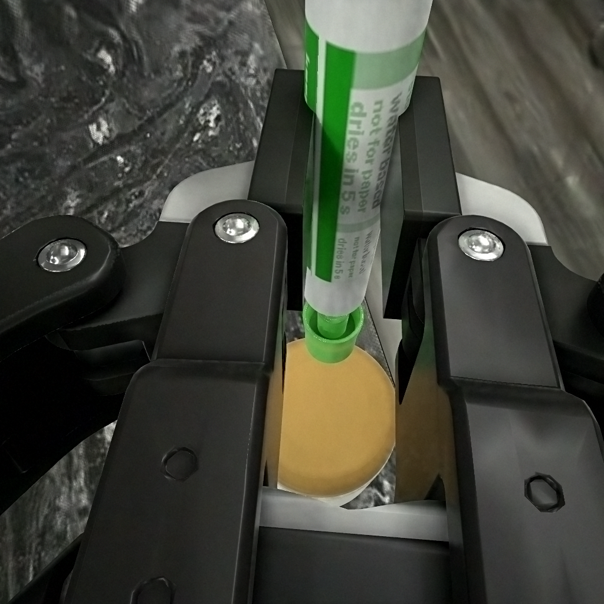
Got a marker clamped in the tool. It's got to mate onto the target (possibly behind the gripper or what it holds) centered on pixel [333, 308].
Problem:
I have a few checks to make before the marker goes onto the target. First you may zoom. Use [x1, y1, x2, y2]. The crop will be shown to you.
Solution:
[250, 210, 390, 350]
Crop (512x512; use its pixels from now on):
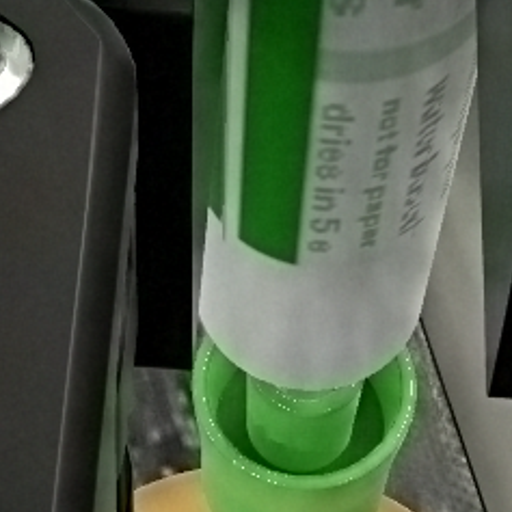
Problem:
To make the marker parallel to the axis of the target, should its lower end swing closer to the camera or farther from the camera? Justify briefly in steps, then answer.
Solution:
If it were straight, the marker would be seen about 26° from end-on
It's seen about 28° from end-on
Its upper end leans 28 - 26 = 2° farther from the camera, so its lower end points closer to the camera
Answer: farther
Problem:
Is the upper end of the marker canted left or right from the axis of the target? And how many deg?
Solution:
0°
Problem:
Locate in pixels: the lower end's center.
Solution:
(308, 291)
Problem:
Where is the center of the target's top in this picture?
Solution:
(307, 360)
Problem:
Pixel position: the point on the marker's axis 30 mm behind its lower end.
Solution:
(335, 59)
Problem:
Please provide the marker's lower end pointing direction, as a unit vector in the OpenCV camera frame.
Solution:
[0.00, 0.45, 0.89]
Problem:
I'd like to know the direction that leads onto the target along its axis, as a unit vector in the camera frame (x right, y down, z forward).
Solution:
[0.01, 0.41, 0.91]
